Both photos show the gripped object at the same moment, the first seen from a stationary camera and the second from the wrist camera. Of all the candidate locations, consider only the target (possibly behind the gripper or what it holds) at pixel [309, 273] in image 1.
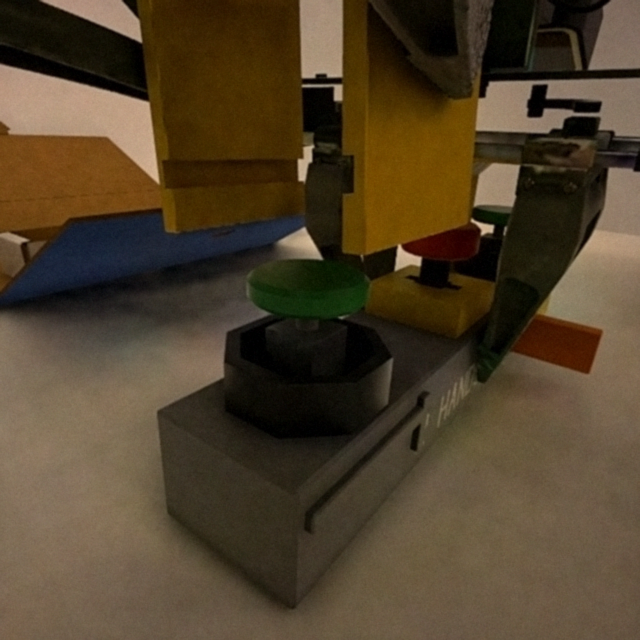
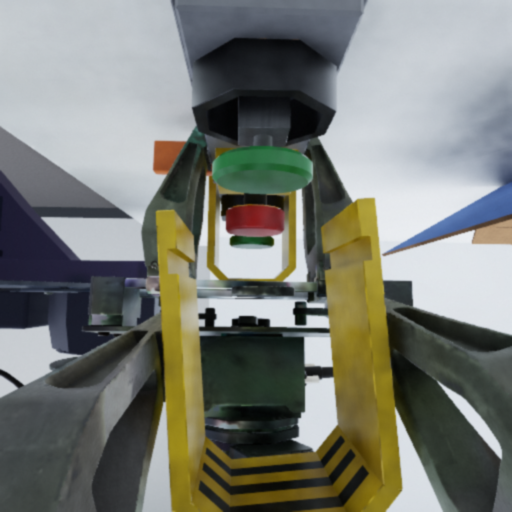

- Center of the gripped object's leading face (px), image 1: [318, 228]
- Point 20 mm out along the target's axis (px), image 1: [312, 193]
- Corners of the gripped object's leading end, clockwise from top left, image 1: [164, 231], [294, 213], [467, 224], [364, 255]
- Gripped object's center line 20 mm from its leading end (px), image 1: [317, 143]
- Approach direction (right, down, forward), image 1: [-0.05, 0.92, 0.38]
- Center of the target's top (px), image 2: [262, 183]
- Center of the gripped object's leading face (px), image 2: [261, 219]
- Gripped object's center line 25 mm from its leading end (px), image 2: [267, 297]
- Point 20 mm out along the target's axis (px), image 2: [261, 245]
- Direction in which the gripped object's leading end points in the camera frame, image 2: [-0.07, -0.99, 0.08]
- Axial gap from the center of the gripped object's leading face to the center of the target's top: 11.3 mm
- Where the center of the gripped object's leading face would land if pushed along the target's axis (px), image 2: [261, 185]
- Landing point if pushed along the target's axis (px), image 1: [316, 270]

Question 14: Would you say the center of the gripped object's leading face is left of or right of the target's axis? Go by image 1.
Right

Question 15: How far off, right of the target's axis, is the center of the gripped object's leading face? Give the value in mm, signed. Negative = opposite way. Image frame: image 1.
1.9

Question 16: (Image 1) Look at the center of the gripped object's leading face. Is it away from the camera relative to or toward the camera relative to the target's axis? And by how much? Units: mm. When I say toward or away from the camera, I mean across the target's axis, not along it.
2.6 mm away

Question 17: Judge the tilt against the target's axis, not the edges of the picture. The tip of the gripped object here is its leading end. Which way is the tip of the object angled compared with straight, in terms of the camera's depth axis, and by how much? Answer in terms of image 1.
Toward the camera, 3°

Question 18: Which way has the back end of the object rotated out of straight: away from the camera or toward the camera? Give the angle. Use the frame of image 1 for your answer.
Away from the camera, 3°

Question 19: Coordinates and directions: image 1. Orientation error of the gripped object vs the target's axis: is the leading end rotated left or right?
Right

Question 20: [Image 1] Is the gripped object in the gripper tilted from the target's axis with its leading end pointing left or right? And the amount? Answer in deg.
4 deg right

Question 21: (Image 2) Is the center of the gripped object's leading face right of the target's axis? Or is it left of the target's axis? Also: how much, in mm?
0.1 mm left

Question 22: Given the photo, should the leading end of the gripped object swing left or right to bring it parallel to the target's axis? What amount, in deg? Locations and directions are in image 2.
5 deg right

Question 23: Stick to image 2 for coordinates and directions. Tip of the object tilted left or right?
Left
